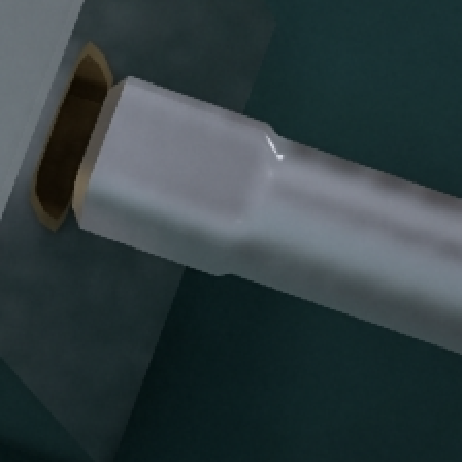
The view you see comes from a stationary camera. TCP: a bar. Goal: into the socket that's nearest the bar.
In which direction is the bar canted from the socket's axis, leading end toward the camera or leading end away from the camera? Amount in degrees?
Toward, 11°

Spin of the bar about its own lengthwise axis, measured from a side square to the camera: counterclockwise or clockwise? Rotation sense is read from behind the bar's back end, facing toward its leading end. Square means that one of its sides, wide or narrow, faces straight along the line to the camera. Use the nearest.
Clockwise

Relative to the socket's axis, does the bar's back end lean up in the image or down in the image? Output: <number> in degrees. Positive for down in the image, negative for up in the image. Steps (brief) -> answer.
Leading end at x=90, y=148
20 mm back along its center line: x=366, y=243
If it were straight, that would be at x=363, y=235
The difference has a component of 6.8 px down in the image
At about 14.7 px/mm, that's 6.8 / 14.7 = 0.5 mm
Its back end leans asin(0.5 / 20) = 1° that way, so its leading end points up in the image
Answer: 1
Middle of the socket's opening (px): x=72, y=137
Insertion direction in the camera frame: [-0.90, -0.29, 0.32]
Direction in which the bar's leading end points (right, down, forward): [-0.94, -0.33, 0.13]
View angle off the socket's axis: 75°
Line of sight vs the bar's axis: 86°
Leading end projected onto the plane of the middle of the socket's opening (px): x=72, y=142
